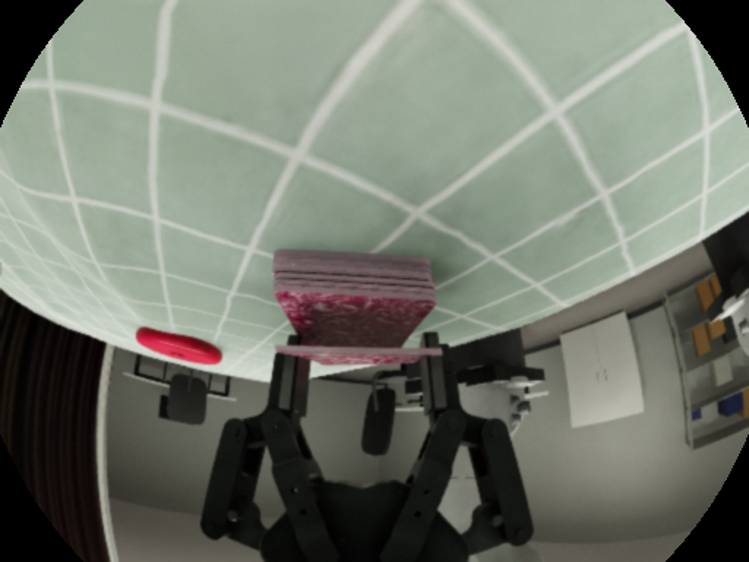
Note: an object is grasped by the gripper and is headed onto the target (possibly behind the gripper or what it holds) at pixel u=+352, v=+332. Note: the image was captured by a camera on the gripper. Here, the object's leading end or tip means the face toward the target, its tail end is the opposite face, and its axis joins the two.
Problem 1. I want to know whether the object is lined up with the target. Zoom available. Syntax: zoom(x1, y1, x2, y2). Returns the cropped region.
zoom(180, 160, 540, 520)
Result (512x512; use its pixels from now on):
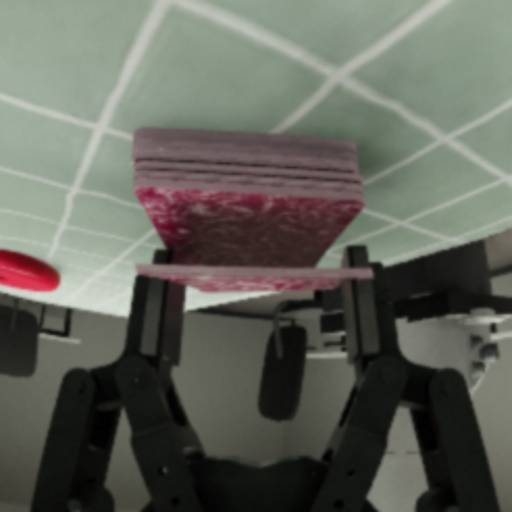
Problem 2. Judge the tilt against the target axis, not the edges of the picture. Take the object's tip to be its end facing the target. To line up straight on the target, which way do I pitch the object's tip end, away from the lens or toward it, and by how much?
Away from the lens, 8°
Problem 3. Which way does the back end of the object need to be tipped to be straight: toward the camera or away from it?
The back end needs to be tipped toward the camera.
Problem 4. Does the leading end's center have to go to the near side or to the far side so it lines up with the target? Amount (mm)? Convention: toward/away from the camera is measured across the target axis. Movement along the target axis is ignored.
Hard to tell from this view: probably between 6.0 mm to the near side and 5.0 mm to the far side. I'd look again from closer, or from another side.
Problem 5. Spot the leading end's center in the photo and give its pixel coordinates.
[261, 276]
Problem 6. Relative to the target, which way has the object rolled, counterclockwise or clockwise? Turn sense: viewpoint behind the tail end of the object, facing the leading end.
counterclockwise
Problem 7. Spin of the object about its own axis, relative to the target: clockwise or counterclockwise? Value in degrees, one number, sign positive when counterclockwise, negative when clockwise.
7
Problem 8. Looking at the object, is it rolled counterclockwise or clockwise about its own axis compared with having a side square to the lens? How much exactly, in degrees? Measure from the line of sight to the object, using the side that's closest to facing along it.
4° counterclockwise
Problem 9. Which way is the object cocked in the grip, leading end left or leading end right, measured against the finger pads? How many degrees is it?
Unclear from this view: somewhere between 32° left and 6° right. I'd look again from closer, or from another side.
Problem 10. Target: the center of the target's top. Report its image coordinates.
[245, 245]
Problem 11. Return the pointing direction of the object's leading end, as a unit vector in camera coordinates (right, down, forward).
[-0.01, -0.94, 0.33]
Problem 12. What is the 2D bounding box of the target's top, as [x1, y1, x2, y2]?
[127, 184, 371, 275]
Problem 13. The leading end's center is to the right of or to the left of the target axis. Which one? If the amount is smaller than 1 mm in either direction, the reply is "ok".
right
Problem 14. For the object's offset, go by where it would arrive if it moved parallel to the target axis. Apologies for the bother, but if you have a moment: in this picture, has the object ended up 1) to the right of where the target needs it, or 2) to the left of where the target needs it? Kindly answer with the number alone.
1
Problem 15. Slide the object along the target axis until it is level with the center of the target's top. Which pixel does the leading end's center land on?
[261, 248]
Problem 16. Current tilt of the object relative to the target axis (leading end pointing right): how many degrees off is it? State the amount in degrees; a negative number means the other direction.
-1
